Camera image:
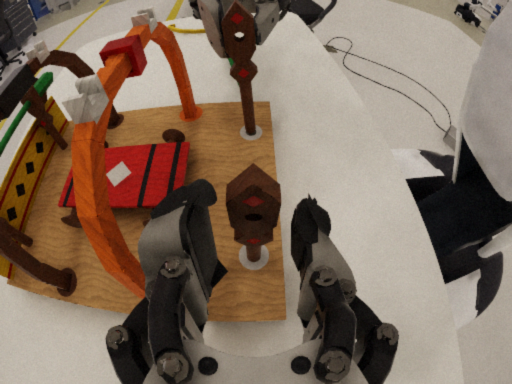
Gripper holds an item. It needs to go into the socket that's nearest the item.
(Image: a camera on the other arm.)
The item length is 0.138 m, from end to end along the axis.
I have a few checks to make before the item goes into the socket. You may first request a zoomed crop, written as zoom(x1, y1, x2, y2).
zoom(200, 80, 300, 180)
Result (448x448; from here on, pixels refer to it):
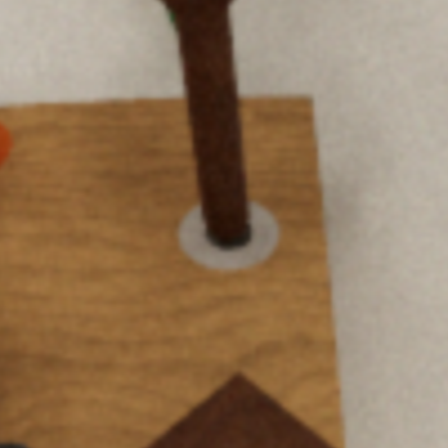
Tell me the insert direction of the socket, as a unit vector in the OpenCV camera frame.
[-0.01, 0.50, 0.86]
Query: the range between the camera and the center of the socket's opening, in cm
26.8 cm
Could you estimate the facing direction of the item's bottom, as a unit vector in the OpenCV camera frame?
[0.07, 0.53, 0.85]
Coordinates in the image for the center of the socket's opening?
(229, 232)
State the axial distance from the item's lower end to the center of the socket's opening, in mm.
1.8
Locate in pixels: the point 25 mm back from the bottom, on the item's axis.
(218, 147)
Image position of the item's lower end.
(227, 228)
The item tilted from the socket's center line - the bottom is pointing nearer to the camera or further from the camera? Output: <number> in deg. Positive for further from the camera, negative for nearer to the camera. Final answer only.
-2
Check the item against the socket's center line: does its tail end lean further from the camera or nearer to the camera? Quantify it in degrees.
2° further
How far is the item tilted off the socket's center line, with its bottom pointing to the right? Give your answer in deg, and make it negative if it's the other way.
4
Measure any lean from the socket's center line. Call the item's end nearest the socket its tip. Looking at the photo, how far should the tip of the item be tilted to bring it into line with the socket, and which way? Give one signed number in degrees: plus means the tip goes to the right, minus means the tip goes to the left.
-4°
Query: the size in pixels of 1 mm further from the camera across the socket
3.0
